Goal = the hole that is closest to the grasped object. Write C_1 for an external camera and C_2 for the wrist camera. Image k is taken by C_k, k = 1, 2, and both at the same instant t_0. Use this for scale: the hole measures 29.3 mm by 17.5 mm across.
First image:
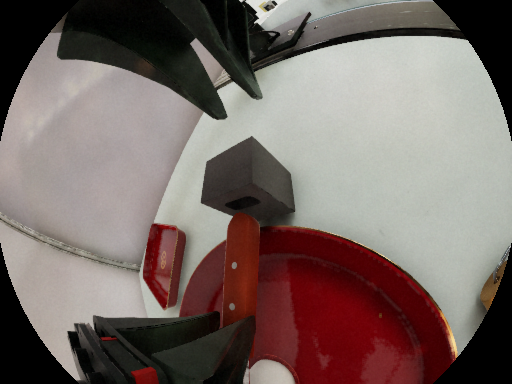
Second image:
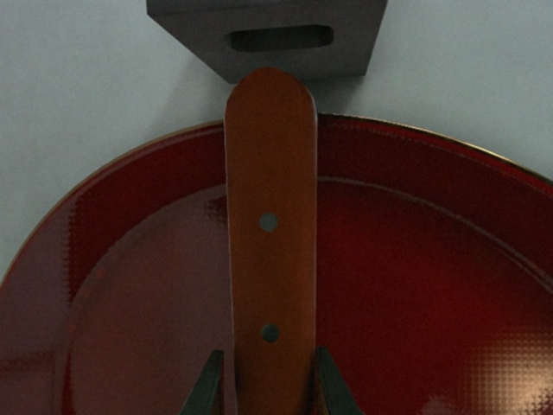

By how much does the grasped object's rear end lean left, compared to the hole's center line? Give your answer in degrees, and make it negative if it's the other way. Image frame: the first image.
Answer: 3.0

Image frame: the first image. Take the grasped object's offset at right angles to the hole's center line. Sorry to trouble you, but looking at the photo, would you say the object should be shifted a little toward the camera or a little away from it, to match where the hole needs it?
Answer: toward

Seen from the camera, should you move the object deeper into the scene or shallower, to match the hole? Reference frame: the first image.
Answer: Shallower

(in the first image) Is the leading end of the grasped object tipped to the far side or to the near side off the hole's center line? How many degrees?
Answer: 4.1° to the far side

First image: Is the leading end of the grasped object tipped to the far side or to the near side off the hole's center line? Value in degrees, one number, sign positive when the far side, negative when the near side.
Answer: 4.1

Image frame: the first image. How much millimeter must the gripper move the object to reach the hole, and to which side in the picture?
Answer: 1.6 mm to the left

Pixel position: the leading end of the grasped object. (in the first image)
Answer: (244, 215)

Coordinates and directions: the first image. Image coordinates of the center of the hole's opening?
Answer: (242, 203)

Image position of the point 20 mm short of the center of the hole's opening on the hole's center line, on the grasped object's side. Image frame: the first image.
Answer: (241, 227)

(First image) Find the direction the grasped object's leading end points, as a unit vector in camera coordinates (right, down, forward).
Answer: [0.03, -0.85, 0.53]

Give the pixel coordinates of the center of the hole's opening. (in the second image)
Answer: (279, 39)

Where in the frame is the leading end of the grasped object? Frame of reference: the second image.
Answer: (270, 75)

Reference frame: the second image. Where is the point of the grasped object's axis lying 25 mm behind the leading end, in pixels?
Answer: (271, 160)

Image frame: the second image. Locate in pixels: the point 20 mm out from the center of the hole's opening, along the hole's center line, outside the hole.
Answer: (281, 114)

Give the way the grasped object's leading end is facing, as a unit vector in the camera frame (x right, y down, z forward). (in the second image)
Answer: [-0.02, -1.00, 0.00]

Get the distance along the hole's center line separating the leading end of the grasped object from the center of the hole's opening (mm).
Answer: 7.5

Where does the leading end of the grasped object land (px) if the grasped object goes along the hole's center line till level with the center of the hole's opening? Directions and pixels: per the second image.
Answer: (269, 49)

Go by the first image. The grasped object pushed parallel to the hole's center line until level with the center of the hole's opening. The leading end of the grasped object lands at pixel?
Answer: (244, 207)

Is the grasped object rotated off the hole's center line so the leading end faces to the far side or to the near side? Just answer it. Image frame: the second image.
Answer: far side

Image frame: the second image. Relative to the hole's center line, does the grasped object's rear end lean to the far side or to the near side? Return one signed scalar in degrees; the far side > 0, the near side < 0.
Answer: -5.1

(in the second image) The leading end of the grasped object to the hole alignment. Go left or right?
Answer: right
